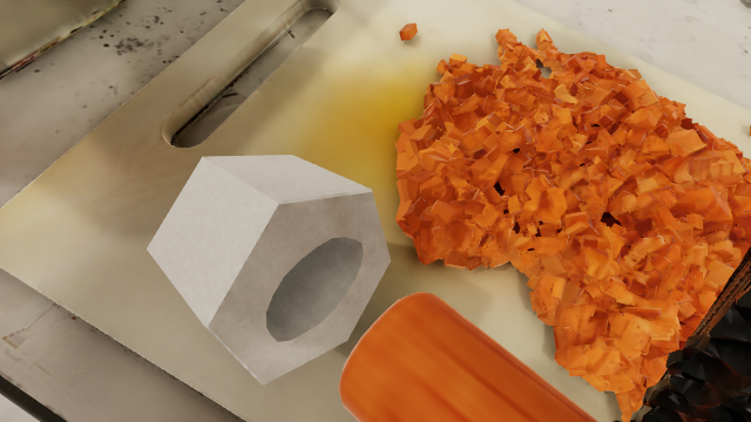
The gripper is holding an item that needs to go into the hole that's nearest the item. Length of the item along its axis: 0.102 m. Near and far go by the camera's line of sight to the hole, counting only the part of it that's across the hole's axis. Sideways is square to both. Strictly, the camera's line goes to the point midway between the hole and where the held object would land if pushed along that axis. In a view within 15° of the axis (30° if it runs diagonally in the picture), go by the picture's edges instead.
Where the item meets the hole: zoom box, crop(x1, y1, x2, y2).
crop(190, 132, 480, 422)
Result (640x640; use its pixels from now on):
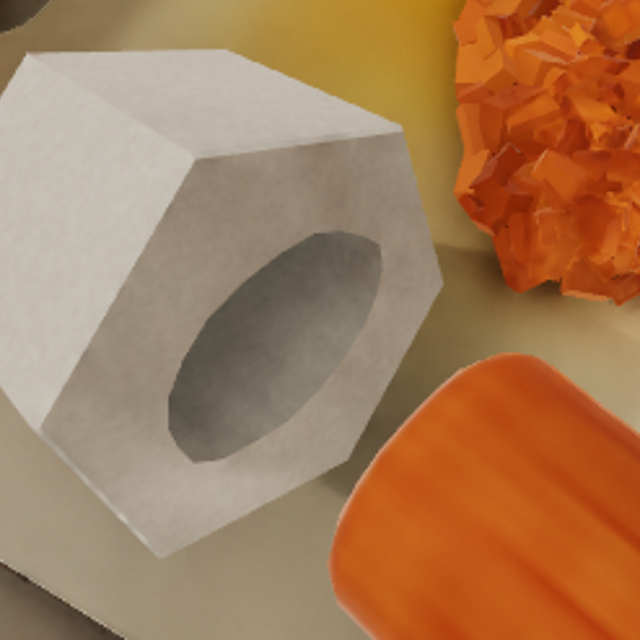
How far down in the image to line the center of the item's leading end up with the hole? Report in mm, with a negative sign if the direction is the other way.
-1
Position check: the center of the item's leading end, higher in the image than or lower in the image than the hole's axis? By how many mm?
lower, 1 mm
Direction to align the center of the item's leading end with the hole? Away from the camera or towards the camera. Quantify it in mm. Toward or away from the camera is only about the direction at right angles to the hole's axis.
away, 1 mm
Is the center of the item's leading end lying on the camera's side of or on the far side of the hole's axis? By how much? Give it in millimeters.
camera's side, 1 mm
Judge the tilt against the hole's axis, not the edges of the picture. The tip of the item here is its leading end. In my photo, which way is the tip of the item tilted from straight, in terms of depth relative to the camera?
Toward the camera
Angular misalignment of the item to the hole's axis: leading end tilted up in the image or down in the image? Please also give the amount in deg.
up, 2°
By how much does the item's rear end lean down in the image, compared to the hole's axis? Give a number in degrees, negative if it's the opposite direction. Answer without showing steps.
+2
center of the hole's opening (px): [286, 339]
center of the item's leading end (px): [413, 447]
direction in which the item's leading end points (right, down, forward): [-0.73, -0.44, 0.52]
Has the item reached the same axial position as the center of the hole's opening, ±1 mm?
no
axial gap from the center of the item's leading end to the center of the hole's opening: 20 mm
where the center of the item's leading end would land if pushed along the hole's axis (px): [280, 342]
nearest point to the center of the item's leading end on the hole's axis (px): [419, 443]
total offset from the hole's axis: 1 mm
